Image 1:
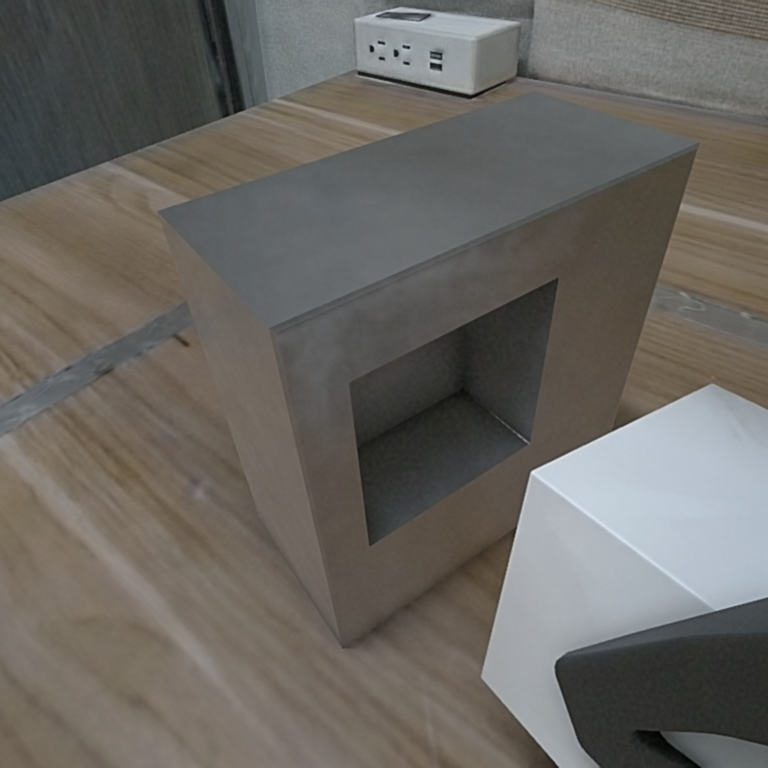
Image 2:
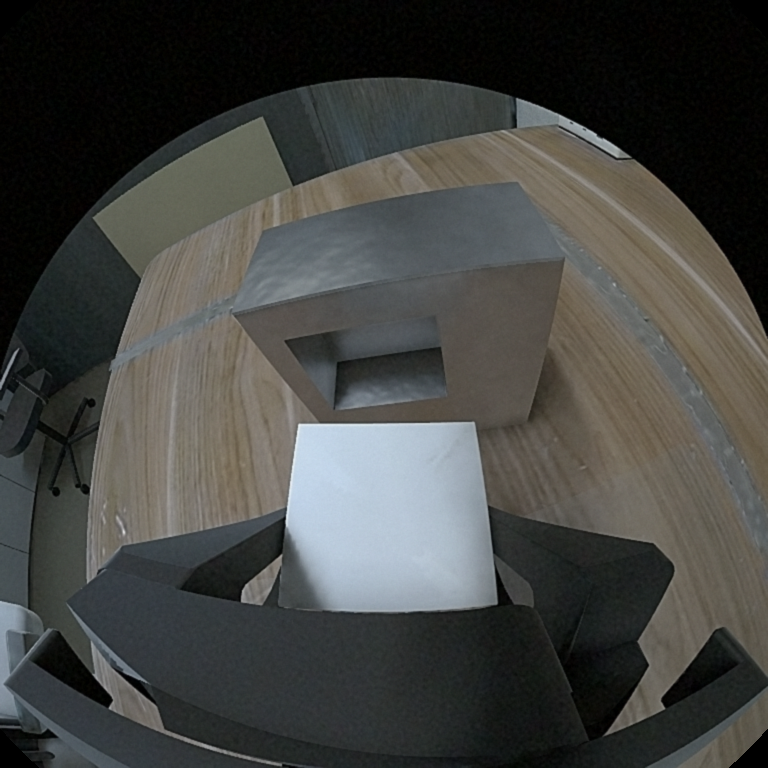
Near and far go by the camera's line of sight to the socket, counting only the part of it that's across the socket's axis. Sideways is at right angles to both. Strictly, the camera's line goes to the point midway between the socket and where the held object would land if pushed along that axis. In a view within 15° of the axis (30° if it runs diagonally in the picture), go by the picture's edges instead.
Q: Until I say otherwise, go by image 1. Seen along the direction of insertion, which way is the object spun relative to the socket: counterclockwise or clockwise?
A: It's spun clockwise.
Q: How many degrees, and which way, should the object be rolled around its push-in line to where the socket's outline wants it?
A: 12° counterclockwise.
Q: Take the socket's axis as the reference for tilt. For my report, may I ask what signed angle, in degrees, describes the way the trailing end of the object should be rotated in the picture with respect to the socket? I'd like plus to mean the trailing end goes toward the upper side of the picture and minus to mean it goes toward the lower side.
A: -4°
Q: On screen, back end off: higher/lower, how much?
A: Higher, 4°
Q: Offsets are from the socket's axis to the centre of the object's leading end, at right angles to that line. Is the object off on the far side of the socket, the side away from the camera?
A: Yes
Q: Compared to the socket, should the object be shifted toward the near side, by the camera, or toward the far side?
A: Toward the near side, 4.6 mm.
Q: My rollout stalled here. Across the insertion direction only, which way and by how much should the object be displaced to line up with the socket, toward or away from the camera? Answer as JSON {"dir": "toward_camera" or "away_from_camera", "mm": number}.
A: {"dir": "toward_camera", "mm": 4.6}
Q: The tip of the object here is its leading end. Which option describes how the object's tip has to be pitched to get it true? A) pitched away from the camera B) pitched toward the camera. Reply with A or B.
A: B
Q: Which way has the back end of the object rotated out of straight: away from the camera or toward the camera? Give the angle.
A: Toward the camera, 4°
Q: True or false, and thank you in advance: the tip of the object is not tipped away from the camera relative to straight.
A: False
